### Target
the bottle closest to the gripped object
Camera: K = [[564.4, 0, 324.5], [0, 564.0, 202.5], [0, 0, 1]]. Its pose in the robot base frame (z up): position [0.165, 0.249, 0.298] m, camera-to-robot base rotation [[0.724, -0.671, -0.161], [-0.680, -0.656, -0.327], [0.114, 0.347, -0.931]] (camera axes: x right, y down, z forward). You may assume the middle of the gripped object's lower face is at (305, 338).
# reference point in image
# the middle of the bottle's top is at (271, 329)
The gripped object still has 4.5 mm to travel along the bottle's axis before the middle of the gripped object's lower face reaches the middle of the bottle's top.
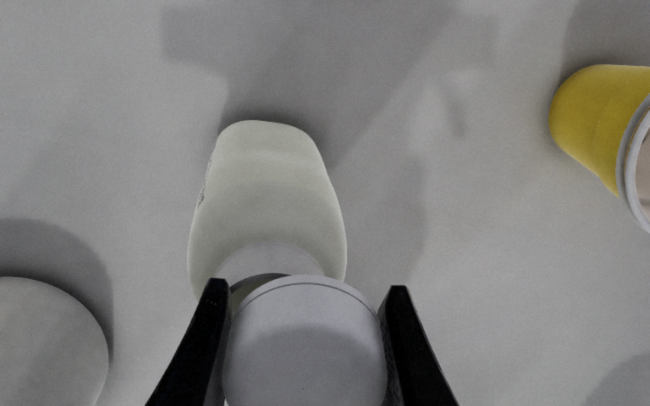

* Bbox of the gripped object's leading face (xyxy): [229, 274, 380, 394]
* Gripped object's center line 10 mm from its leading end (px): (305, 365)
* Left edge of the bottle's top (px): (206, 337)
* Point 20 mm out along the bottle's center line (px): (273, 378)
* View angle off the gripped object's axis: 40°
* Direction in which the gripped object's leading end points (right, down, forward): [-0.03, -0.44, 0.90]
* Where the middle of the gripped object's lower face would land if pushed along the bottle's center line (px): (304, 328)
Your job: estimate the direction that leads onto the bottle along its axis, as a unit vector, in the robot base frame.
[0.00, 0.00, -1.00]
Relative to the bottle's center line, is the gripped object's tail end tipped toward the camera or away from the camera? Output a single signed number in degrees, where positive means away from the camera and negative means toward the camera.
+5
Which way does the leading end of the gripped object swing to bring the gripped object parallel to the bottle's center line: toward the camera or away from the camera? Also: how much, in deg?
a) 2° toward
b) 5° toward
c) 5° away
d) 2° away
c
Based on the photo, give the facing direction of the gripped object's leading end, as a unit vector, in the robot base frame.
[0.13, 0.01, -0.99]
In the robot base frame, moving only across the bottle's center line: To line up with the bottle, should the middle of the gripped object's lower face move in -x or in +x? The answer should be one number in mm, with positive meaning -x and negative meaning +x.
+6.1
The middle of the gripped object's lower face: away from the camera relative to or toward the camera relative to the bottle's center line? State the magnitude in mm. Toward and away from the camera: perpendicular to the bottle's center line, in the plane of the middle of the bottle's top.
0.7 mm away
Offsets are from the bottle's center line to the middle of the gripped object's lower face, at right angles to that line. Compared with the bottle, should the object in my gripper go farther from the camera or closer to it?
It should go closer to the camera.
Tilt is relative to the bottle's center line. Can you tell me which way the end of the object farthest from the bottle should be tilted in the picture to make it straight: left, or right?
Right
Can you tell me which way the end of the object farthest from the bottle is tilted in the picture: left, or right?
Left
